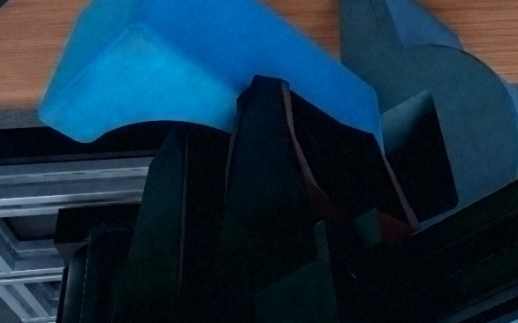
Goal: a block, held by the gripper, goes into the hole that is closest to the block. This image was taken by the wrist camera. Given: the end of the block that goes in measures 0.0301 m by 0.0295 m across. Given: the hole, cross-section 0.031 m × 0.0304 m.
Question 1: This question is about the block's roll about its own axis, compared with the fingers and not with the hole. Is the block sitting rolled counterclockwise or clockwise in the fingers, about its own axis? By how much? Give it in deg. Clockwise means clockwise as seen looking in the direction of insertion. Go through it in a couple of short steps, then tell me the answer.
Across its leading end, its midline runs from (287, 200) to (386, 139)
Square in the fingers, that would run from (287, 201) to (386, 139)
So it's rolled about 0°
Answer: 0°

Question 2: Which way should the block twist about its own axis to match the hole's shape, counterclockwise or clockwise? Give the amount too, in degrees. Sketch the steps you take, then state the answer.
Across its leading end, its midline runs from (287, 200) to (386, 139)
Matched to the hole, that would run from (287, 196) to (386, 143)
So it's rolled about 5° counterclockwise
Answer: Clockwise, 5°

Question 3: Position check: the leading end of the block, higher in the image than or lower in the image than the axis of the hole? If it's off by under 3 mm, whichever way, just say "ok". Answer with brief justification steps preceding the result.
Leading end at (334, 171), hole at (389, 169)
Gap along the axis ≈ 15.8 mm
Pushed straight in, it lands at (378, 192)
Its miss has a component of 25.6 px toward the bottom of the picture
Scale that way ≈ 4.28 px/mm
Offset = 25.6 / 4.28 = 6.0 mm
Answer: Lower

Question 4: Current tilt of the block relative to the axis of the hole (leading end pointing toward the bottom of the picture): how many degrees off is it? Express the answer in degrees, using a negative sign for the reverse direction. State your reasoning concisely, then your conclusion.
Leading end at (334, 171)
50 mm back along its center line: (147, 40)
If it were straight, that would be at (142, 80)
The difference has a component of 37.8 px toward the top of the picture
At about 5.79 px/mm, that's 37.8 / 5.79 = 6.5 mm
Its back end leans asin(6.5 / 50) = 7° that way, so its leading end points toward the bottom of the picture
Answer: 7

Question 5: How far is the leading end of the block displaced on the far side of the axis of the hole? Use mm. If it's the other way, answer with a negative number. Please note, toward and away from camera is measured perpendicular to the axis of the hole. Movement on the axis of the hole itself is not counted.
0.1

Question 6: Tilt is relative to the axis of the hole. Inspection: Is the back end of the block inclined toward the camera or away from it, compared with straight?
The back end is inclined 9° away from the camera.

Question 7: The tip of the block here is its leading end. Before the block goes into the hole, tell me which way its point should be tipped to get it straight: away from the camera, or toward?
Away
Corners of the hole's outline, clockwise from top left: (333, 140), (430, 87), (460, 205), (348, 253)
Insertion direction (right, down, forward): [0.65, 0.39, 0.65]
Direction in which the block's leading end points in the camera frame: [0.67, 0.54, 0.51]
